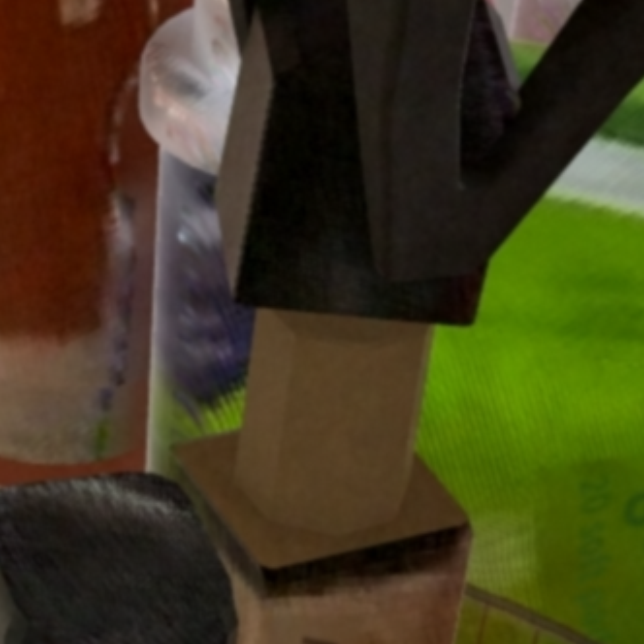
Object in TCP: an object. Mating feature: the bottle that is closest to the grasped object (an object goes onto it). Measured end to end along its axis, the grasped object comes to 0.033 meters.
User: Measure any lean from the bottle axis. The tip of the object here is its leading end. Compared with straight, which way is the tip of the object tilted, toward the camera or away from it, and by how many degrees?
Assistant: Toward the camera, 3°

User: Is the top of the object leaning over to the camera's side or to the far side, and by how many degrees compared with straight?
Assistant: To the far side, 3 degrees.

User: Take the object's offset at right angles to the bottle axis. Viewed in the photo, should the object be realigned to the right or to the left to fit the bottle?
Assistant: Right

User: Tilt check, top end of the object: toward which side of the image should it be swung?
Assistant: Left

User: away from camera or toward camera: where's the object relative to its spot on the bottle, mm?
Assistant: away from camera, 0.9 mm

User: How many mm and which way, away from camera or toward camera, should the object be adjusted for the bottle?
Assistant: 0.9 mm toward the camera.

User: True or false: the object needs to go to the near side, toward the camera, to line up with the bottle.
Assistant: True

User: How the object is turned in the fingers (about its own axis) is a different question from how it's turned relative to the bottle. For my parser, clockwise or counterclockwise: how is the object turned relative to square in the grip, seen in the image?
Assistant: clockwise

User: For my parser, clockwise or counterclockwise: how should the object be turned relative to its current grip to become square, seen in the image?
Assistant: counterclockwise
